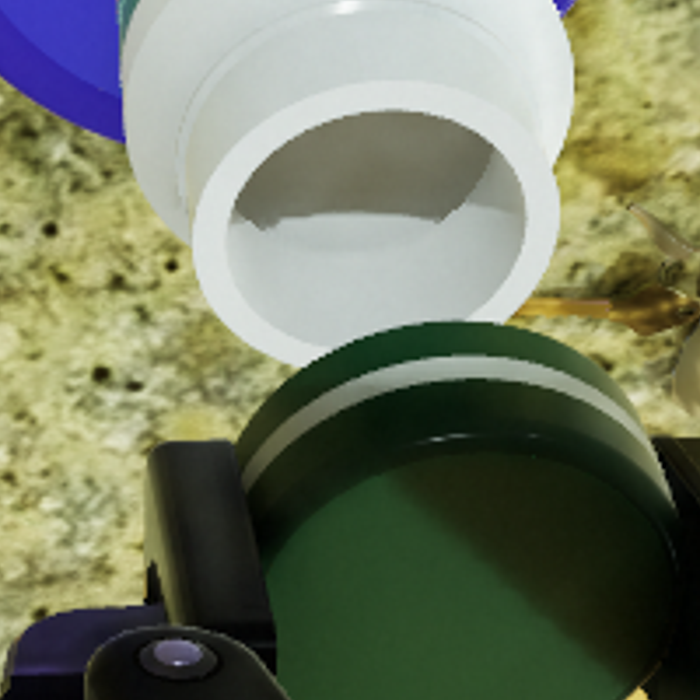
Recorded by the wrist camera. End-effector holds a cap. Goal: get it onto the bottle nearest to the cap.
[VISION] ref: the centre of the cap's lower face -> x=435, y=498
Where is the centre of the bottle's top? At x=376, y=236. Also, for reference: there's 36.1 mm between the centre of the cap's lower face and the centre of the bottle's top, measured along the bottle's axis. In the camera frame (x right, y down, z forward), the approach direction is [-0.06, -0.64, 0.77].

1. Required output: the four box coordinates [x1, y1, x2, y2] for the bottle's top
[191, 80, 560, 374]
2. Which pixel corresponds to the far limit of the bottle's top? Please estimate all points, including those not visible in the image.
x=405, y=370
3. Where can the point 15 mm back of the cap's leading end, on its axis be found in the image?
x=462, y=615
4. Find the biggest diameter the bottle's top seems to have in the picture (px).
372 px
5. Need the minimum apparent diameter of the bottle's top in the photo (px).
289 px
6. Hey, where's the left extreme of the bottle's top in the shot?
x=195, y=276
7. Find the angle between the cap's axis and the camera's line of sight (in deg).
40.6 degrees
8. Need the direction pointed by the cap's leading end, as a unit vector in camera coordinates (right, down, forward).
[-0.04, -0.56, 0.83]
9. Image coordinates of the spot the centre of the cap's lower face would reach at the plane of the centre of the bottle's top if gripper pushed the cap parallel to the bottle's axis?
x=380, y=248
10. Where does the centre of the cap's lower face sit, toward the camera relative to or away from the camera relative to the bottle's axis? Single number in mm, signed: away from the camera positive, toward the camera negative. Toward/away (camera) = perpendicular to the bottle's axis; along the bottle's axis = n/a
+1.7
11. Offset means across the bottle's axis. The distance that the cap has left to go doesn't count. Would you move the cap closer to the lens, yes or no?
Yes
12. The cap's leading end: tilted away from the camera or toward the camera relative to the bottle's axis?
Away
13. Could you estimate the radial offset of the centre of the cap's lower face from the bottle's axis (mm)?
1.7 mm
